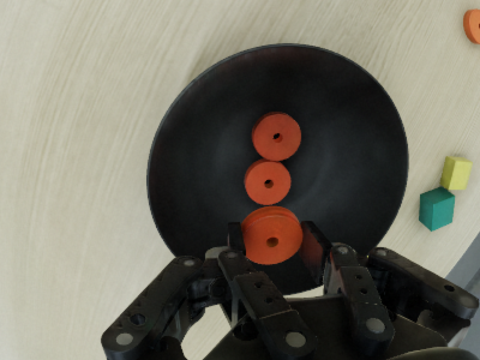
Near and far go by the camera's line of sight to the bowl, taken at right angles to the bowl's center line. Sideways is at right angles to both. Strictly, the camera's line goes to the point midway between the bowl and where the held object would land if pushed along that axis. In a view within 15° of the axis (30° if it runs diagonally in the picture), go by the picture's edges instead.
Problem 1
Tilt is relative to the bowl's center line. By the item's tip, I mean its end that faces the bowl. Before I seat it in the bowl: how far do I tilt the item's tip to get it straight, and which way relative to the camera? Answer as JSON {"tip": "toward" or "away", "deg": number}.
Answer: {"tip": "away", "deg": 5}

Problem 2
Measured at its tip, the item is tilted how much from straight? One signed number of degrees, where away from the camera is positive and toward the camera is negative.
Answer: -5°

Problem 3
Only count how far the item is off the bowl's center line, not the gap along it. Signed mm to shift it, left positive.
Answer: -21.7 mm

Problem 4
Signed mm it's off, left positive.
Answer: 21.7 mm

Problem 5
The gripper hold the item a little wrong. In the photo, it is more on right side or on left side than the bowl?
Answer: Left side

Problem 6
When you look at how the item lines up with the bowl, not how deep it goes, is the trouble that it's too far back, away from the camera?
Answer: Yes

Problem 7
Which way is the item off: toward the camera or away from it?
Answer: Away from the camera, 13.4 mm.
